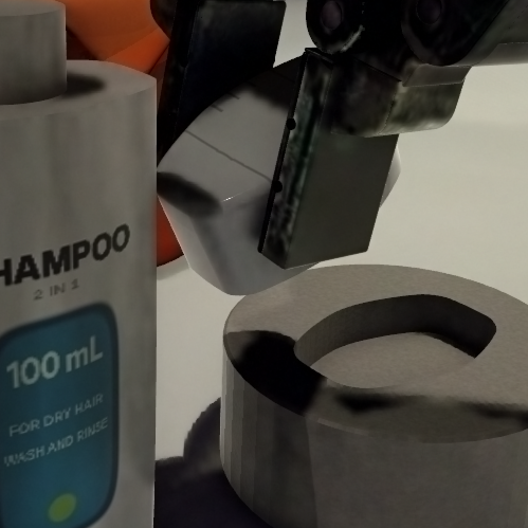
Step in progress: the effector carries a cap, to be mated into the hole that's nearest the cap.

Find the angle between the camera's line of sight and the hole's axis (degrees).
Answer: 62 degrees
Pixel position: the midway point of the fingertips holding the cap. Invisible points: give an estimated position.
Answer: [253, 212]
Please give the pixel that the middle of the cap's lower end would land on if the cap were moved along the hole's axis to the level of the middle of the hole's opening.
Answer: [287, 361]
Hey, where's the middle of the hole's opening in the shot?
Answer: [397, 336]
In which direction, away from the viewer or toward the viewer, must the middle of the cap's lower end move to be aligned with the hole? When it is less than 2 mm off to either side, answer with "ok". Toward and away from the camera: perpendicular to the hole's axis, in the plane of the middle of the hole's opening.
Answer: away
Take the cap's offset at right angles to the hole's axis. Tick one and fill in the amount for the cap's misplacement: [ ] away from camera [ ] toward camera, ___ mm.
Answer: Toward camera, 14.8 mm
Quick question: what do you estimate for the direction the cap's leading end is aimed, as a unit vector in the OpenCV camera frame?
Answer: [0.27, 0.72, 0.64]
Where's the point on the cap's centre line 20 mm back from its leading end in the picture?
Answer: [270, 132]
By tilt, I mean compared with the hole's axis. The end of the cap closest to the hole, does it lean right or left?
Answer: It leans right.
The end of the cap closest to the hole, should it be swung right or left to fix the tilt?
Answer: It should be swung left.
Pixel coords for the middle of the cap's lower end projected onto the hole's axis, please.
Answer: [411, 191]
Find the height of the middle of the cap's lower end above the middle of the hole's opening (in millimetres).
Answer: 34.0 mm
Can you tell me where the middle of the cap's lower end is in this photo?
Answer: [295, 208]
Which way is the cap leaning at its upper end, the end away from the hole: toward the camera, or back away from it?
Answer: Toward the camera
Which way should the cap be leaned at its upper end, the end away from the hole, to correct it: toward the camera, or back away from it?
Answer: Back away from it
